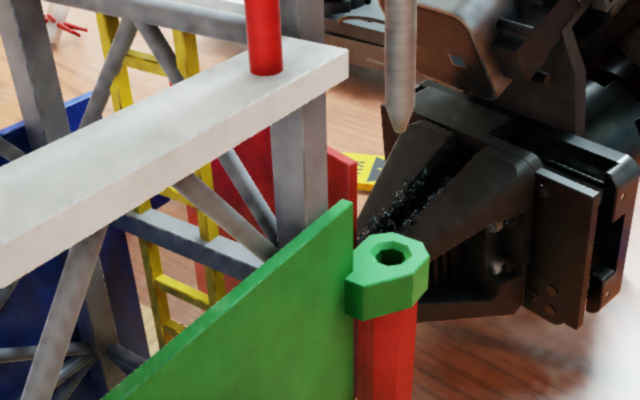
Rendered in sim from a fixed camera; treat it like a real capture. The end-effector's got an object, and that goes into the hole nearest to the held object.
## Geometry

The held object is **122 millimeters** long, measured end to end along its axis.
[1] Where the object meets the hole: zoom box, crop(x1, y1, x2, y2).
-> crop(230, 40, 590, 400)
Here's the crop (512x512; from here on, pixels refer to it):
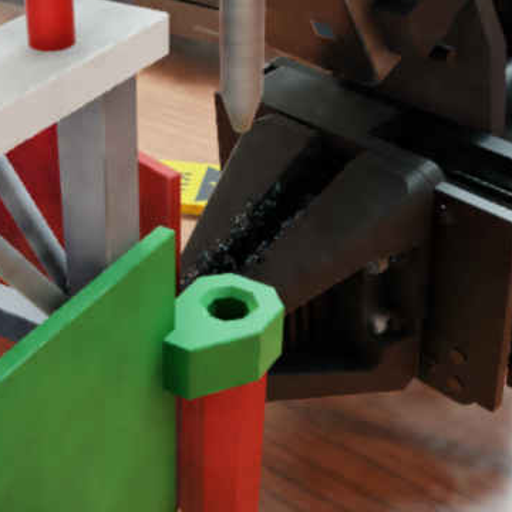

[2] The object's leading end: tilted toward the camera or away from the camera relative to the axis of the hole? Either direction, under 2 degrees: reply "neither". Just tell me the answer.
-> neither

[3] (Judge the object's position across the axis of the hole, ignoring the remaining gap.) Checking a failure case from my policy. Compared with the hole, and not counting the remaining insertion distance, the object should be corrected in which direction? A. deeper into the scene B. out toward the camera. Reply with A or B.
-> A

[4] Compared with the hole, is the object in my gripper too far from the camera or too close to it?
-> It's too close to the camera.

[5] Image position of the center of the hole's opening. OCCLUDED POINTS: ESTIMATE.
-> (228, 303)

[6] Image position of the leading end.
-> (241, 130)

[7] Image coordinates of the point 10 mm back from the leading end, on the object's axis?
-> (241, 65)

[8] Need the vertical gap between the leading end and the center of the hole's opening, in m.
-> 0.0316

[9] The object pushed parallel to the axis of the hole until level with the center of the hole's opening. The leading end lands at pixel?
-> (234, 307)

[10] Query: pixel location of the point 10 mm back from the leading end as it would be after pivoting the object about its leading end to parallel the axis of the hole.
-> (243, 65)

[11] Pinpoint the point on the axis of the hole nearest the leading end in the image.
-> (234, 126)
